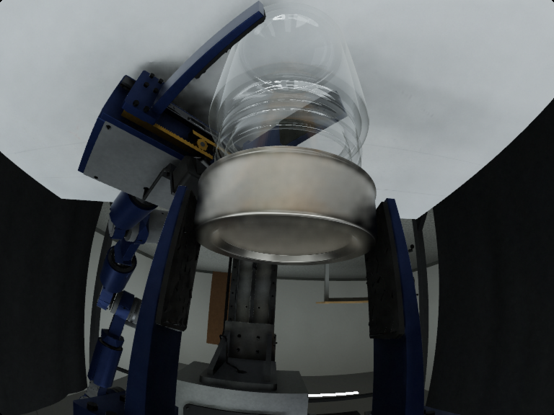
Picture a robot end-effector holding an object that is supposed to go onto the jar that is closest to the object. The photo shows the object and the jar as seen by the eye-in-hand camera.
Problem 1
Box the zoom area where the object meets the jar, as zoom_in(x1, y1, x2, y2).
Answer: zoom_in(140, 70, 440, 370)
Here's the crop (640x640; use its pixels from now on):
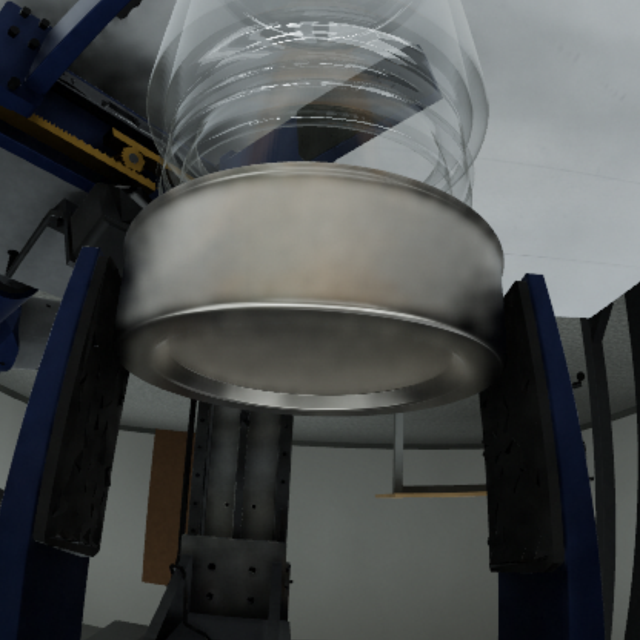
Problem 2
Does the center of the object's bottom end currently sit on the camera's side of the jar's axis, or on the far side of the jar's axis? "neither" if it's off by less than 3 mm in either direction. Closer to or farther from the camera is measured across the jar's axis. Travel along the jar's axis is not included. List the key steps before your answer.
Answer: Leading end at (312, 279), jar at (313, 223)
Gap along the axis ≈ 9.1 mm
Pushed straight on, it lands at (314, 238)
Its miss has a component of 15.4 px away from the camera
Scale that way ≈ 2.54 px/mm
Offset = 15.4 / 2.54 = 6.1 mm
Final answer: Far side
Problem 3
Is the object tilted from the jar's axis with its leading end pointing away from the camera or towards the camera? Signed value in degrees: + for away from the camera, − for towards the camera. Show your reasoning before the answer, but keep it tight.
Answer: Leading end at (312, 279)
20 mm back along its center line: (308, 378)
If it were straight, that would be at (308, 378)
The difference has a component of 0.5 px towards the camera
At about 1.29 px/mm, that's 0.5 / 1.29 = 0.4 mm
Its back end leans asin(0.4 / 20) = 1° that way, so its leading end points away from the camera
Final answer: 1
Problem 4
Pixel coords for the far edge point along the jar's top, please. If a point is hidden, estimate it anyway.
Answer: (311, 287)
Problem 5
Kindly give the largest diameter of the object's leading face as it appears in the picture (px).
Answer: 379 px
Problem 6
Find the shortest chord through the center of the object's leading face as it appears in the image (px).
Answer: 181 px
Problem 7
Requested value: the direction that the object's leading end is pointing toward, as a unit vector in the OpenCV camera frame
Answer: [0.06, -0.91, 0.41]
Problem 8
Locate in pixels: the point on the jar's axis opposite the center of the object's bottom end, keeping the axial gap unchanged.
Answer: (311, 265)
